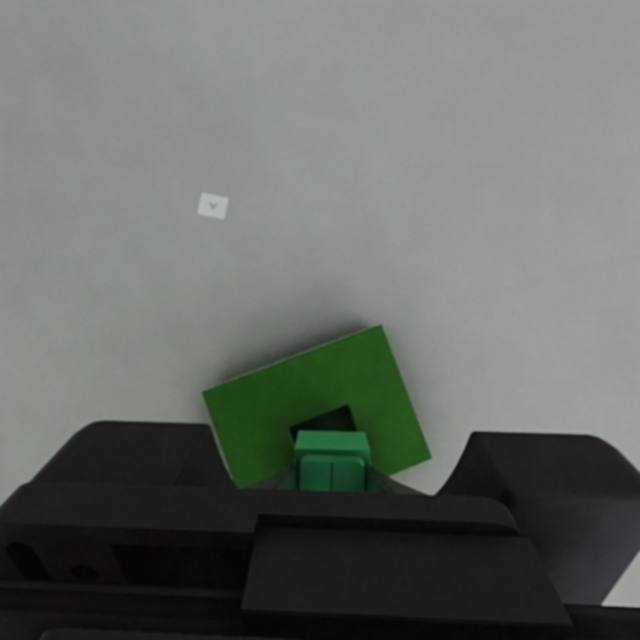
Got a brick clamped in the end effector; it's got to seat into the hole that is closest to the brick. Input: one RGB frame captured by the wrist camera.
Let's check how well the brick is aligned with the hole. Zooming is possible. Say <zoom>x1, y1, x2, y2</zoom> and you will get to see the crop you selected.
<zoom>240, 390, 450, 600</zoom>
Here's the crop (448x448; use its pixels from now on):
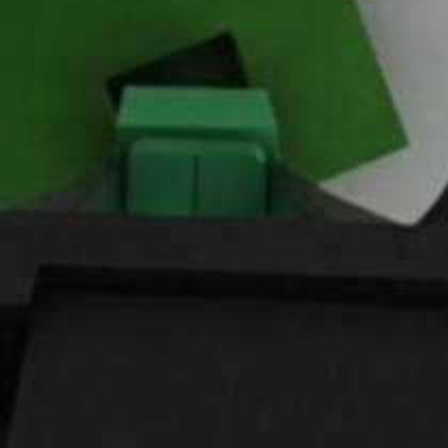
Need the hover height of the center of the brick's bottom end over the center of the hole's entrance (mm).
11.7
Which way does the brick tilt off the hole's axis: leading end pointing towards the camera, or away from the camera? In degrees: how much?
6° towards
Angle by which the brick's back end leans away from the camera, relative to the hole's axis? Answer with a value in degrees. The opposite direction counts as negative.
6
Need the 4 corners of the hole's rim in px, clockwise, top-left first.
[97, 82], [231, 29], [281, 165], [147, 220]
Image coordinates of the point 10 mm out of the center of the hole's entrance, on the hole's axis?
[193, 137]
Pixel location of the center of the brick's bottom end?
[194, 156]
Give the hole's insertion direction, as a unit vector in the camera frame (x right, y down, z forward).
[-0.06, 0.06, 1.00]
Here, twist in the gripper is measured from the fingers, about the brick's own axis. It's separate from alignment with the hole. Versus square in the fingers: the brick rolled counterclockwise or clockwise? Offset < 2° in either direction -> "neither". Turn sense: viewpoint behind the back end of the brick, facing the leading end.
neither
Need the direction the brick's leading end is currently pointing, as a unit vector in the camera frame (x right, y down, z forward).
[0.03, -0.07, 1.00]
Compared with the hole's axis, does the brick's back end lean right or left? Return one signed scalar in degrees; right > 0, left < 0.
-7
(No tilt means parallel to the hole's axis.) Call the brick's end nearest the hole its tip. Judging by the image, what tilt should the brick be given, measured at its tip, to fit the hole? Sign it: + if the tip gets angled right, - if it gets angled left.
-7°
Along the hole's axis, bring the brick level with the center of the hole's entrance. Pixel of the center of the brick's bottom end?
[189, 138]
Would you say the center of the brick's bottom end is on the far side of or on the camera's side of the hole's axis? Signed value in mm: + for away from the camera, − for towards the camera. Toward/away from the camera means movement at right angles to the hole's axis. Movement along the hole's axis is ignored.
3.4
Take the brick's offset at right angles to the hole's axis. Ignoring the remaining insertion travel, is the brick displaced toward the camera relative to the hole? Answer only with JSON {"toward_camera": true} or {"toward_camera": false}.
{"toward_camera": false}
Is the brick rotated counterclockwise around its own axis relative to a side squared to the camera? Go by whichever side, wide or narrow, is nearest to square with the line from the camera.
no
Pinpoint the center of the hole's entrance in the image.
[189, 123]
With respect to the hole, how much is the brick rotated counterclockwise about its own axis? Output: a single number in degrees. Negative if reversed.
-21
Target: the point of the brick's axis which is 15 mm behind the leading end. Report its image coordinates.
[195, 192]
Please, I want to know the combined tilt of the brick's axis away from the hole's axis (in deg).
9
